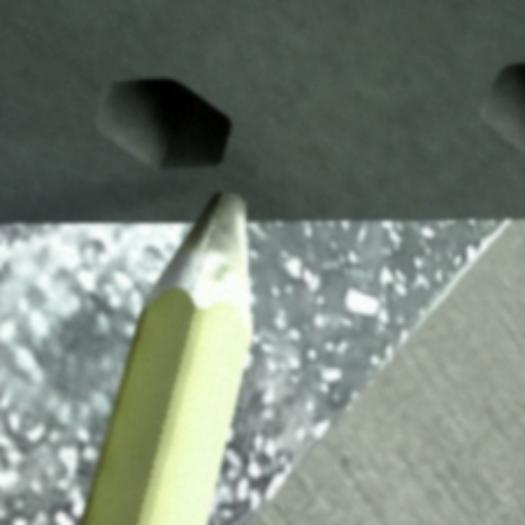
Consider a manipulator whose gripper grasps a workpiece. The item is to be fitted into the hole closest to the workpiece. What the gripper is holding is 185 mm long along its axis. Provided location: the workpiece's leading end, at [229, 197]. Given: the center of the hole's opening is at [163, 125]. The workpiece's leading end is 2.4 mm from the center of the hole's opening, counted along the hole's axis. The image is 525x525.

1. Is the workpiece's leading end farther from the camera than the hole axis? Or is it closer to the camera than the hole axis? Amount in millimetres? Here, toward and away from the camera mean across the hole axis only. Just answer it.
3 mm farther

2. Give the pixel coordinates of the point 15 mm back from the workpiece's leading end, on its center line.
[180, 382]

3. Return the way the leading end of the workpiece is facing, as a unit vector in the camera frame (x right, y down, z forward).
[0.22, -0.83, 0.52]

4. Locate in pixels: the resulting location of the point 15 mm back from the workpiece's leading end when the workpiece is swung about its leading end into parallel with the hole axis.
[178, 379]

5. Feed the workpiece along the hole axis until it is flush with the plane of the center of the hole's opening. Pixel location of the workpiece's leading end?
[236, 170]

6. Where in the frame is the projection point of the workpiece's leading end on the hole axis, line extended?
[154, 152]
